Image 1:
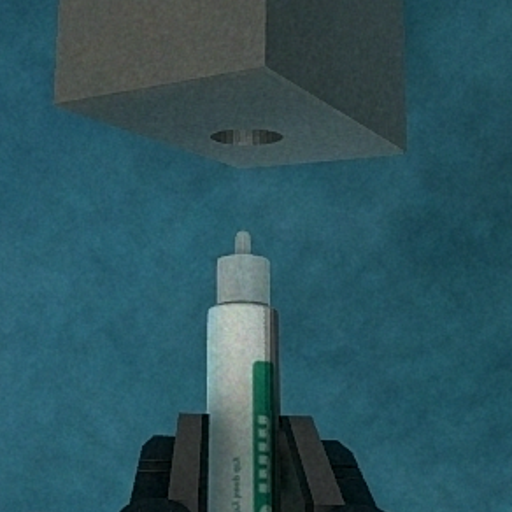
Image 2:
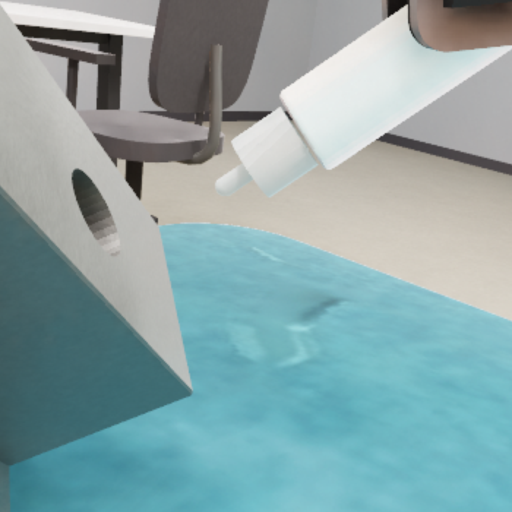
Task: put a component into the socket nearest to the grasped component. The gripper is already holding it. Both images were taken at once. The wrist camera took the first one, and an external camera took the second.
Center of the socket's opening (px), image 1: [246, 137]
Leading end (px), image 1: [242, 230]
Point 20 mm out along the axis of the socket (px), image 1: [245, 220]
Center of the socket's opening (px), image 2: [97, 213]
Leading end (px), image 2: [217, 191]
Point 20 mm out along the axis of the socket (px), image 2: [196, 172]
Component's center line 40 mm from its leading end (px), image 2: [403, 65]
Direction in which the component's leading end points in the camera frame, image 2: [-0.84, 0.53, 0.15]
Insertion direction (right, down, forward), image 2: [-0.93, 0.36, 0.07]
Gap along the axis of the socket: 21.9 mm
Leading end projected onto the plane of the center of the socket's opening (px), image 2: [108, 236]
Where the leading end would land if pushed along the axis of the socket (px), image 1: [244, 141]
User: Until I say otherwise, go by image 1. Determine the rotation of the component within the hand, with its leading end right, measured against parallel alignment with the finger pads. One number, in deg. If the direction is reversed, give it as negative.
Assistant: 0
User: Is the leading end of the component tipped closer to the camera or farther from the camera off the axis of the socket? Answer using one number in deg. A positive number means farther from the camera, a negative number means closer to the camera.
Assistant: 12
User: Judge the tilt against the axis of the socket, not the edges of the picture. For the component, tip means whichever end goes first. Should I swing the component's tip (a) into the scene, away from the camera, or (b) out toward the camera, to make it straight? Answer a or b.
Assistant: b
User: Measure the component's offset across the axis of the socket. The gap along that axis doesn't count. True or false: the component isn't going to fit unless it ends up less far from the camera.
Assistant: True
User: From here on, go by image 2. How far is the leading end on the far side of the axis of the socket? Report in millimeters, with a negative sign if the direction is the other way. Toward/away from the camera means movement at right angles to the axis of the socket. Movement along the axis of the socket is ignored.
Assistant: 0.5
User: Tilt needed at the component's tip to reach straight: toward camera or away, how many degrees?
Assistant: Toward, 2°
